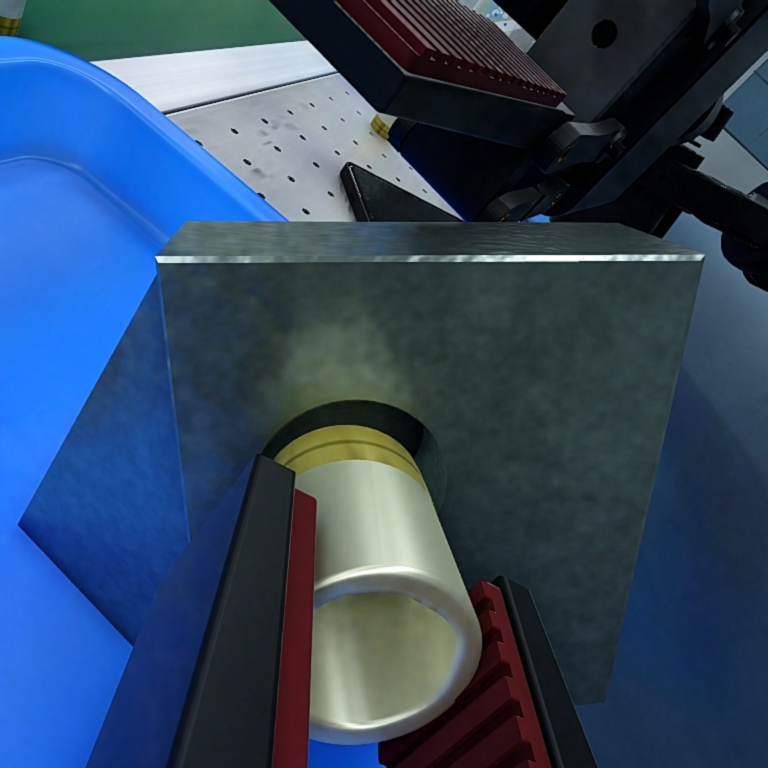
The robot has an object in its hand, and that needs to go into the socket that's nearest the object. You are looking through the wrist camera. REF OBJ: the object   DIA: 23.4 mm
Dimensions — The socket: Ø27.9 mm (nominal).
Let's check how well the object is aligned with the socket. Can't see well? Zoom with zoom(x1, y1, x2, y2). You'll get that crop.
zoom(150, 318, 600, 768)
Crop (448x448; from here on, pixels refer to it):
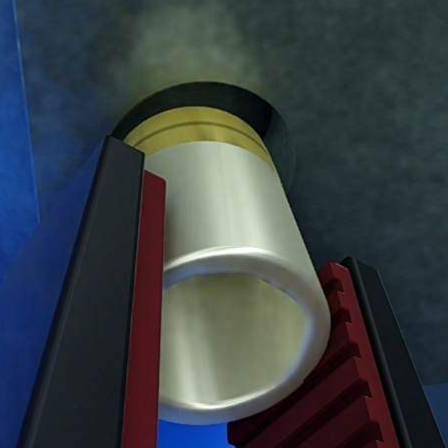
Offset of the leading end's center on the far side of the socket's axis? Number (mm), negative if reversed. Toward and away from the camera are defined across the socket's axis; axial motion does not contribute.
+0.5
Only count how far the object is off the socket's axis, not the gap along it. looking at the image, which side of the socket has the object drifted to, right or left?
left
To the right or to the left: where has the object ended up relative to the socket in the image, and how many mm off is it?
To the left, 1.6 mm
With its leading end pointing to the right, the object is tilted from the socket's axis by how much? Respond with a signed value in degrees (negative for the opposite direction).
-1
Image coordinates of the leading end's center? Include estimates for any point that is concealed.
(191, 178)
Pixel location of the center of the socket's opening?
(200, 169)
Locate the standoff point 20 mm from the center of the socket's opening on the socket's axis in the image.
(215, 263)
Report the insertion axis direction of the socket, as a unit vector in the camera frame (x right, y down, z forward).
[-0.13, -0.40, 0.91]
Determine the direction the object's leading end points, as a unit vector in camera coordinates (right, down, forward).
[-0.15, -0.39, 0.91]
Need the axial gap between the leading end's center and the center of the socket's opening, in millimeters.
1.1 mm
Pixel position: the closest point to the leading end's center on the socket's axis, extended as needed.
(201, 173)
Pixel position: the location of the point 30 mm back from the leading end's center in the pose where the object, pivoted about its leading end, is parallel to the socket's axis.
(213, 346)
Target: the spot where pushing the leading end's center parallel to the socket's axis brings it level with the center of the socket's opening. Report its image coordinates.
(190, 174)
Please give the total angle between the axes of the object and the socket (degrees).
1°
